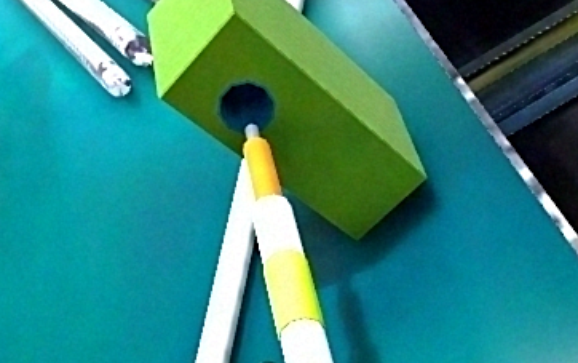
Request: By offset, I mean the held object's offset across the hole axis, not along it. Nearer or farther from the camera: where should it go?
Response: nearer
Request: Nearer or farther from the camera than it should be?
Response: farther
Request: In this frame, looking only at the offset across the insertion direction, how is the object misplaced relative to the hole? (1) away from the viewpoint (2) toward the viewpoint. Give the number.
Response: 1
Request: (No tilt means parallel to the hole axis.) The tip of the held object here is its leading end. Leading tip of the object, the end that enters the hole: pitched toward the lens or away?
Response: Toward the lens
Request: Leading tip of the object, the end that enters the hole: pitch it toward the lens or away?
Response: Away
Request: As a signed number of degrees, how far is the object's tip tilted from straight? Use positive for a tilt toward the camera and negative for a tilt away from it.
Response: +4°
